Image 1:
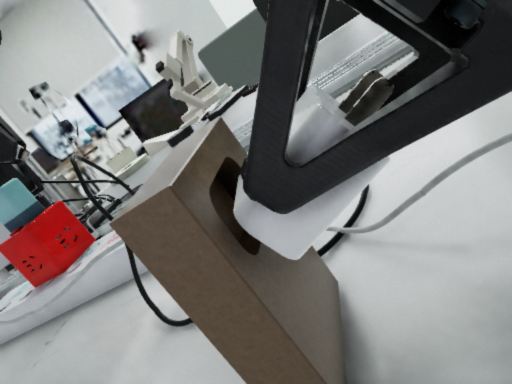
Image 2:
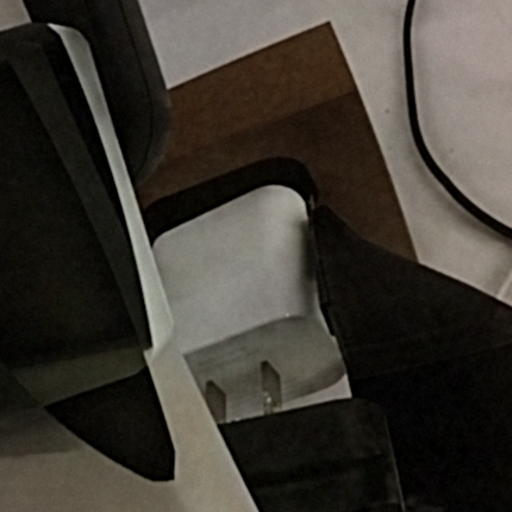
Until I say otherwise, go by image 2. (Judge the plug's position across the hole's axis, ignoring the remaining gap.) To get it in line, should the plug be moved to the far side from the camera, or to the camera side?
To the camera side, 8.1 mm.
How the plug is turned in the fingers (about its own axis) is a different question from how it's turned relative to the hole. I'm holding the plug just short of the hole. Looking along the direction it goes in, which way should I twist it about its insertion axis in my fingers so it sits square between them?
Clockwise
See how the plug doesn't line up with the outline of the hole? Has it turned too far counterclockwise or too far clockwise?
counterclockwise
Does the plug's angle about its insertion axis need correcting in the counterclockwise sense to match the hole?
No.
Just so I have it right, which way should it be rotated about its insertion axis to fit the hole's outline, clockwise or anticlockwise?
Clockwise
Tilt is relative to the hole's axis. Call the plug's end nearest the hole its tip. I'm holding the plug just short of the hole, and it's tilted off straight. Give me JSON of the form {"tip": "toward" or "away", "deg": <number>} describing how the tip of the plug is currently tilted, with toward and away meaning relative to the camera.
{"tip": "away", "deg": 19}
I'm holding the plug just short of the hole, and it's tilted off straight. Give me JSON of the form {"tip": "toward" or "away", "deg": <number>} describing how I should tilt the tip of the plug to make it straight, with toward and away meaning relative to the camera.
{"tip": "toward", "deg": 19}
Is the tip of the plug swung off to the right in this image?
Yes.
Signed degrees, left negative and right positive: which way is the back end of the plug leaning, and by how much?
-4°
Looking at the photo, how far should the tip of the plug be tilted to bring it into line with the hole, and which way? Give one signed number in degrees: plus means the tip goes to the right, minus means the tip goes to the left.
-4°
